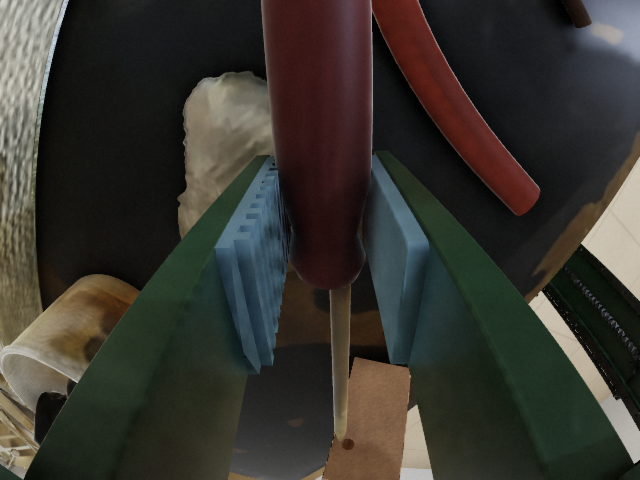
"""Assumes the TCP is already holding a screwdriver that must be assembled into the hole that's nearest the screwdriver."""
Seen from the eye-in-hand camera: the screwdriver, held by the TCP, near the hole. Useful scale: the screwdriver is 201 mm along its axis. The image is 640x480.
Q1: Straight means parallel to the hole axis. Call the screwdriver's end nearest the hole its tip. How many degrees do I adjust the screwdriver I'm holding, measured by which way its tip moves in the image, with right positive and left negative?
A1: -7°

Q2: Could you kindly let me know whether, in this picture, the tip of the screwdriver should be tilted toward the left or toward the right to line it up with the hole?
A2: The tip should be tilted toward the left.

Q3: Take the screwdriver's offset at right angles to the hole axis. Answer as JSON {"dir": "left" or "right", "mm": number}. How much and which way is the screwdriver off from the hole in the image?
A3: {"dir": "left", "mm": 4.7}

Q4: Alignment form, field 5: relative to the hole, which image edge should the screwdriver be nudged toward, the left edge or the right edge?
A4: Right edge

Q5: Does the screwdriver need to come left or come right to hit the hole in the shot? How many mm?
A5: Right, 4.7 mm

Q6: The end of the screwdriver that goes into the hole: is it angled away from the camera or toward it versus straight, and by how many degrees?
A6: Away from the camera, 6°
